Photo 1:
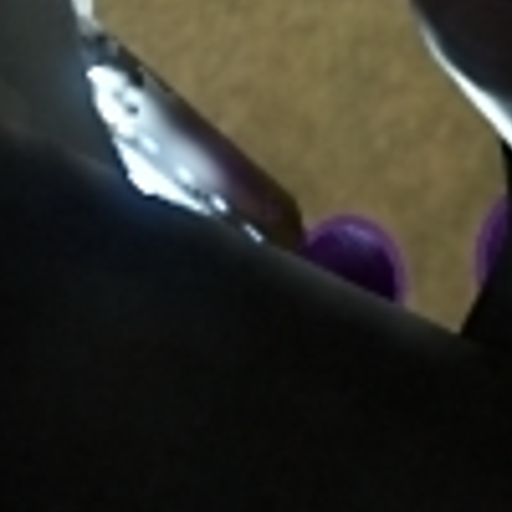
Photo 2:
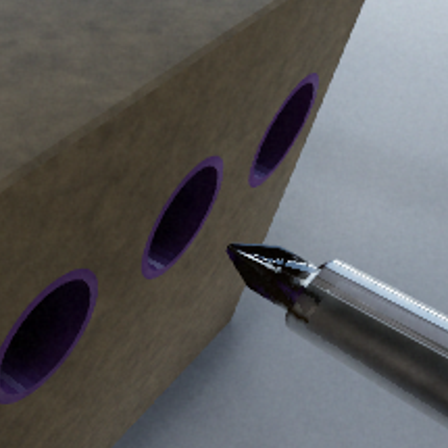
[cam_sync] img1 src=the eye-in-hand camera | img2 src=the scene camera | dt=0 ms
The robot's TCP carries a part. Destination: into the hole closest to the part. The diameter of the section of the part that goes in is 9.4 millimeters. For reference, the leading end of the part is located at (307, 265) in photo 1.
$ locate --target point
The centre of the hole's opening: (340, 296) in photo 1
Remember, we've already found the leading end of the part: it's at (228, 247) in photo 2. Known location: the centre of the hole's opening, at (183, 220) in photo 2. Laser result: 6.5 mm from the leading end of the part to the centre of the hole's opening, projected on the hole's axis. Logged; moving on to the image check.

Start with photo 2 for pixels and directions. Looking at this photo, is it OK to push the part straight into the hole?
No. Tilt the part's tail end 9° farther from the camera, pivoting on its leading end. Then push it straight in.
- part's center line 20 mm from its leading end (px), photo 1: (231, 201)
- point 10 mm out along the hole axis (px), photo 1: (294, 258)
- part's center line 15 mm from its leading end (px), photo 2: (342, 312)
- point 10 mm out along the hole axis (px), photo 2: (254, 258)
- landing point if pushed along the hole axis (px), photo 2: (183, 223)
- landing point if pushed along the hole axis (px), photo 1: (337, 289)
